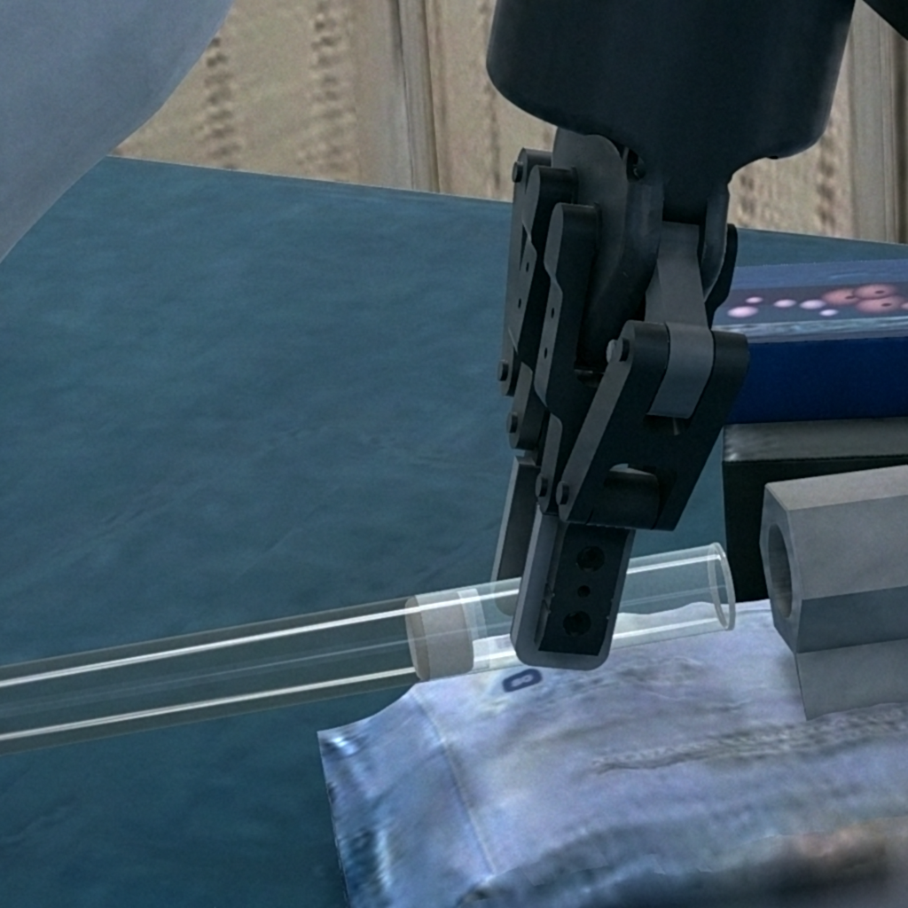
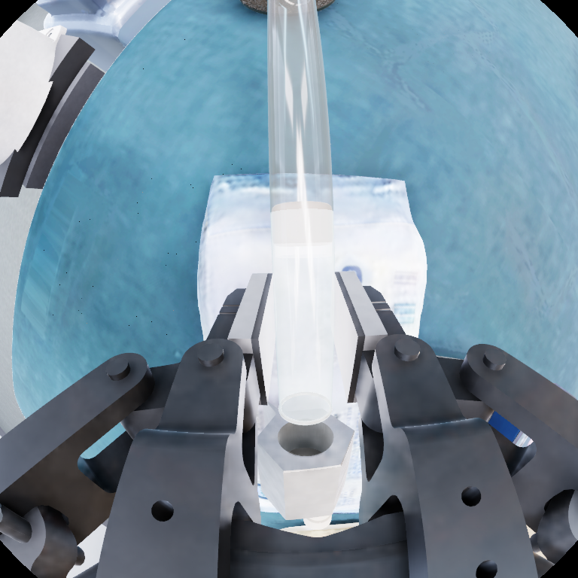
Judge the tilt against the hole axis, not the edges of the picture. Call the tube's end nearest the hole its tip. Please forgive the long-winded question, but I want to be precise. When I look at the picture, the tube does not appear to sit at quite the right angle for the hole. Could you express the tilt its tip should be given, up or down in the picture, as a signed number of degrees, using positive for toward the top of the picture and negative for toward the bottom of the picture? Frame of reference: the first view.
-2.0°

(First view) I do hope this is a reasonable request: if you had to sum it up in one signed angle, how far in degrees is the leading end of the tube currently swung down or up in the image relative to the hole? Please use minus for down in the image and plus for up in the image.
+2.0°

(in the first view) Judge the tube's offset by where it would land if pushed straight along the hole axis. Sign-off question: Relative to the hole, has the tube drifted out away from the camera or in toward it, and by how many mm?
Out away from the camera, 0.7 mm

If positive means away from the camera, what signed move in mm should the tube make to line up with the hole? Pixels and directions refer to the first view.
-0.7 mm

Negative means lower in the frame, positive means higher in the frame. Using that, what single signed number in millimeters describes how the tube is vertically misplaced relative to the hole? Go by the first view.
-2.0 mm
